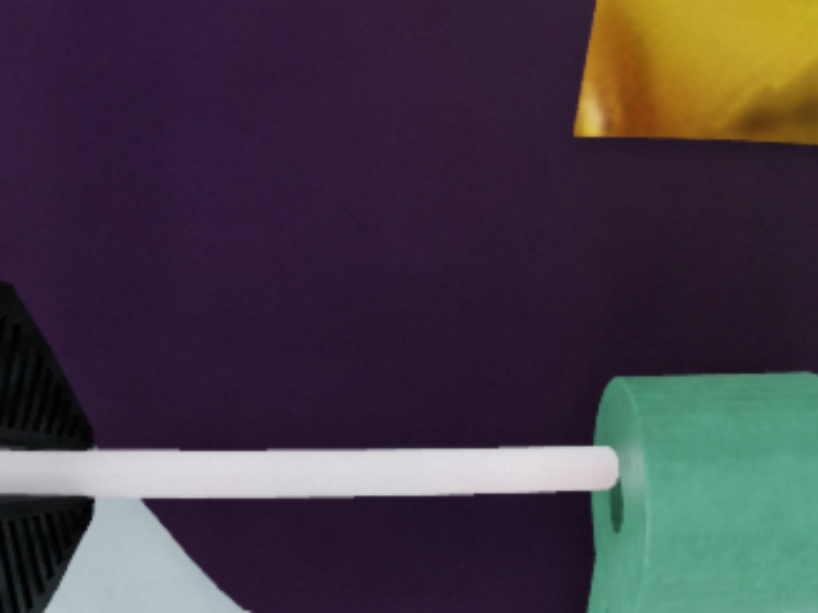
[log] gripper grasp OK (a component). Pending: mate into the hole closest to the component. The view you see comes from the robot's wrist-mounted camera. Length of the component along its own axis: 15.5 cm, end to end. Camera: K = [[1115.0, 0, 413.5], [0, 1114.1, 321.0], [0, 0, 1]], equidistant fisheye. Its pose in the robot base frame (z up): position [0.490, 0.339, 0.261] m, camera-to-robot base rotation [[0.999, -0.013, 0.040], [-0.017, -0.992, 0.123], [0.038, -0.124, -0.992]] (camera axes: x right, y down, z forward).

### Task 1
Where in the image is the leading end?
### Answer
x=612, y=467
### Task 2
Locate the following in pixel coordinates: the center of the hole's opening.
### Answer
x=616, y=502
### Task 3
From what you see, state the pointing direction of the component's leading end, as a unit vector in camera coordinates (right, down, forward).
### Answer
[0.98, 0.01, 0.19]
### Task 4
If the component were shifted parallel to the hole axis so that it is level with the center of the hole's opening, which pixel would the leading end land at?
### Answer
x=617, y=467
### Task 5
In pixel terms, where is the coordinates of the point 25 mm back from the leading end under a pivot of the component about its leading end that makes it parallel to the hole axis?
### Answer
x=486, y=471
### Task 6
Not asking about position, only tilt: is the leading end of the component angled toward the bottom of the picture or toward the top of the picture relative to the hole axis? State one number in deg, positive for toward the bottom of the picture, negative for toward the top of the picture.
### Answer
0
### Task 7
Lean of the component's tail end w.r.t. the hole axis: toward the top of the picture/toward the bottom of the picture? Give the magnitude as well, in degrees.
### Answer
0°
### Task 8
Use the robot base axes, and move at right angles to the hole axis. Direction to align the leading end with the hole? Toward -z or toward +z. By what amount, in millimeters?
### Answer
Unclear from this view: probably between 4.0 mm -z and 6.0 mm +z. A closer look or another angle would help.
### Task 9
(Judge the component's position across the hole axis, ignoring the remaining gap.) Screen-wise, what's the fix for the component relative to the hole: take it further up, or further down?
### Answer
Take it further down on the screen.
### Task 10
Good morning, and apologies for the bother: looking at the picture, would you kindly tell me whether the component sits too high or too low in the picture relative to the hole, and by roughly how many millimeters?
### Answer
Too high, by 7.1 mm
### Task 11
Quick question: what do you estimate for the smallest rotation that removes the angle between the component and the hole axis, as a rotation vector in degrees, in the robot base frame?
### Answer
[0, -9, 0]
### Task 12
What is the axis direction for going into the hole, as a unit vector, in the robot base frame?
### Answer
[1.00, 0.00, 0.00]
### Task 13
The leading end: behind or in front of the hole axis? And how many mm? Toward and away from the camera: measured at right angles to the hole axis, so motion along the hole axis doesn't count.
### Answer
Hard to tell from this view: somewhere between 4.0 mm in front and 6.0 mm behind. I'd look again from closer, or from another side.
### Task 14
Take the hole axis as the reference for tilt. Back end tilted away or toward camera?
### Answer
toward
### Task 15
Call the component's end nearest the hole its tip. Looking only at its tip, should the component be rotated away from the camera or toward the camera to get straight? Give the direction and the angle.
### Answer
Toward the camera, 9°
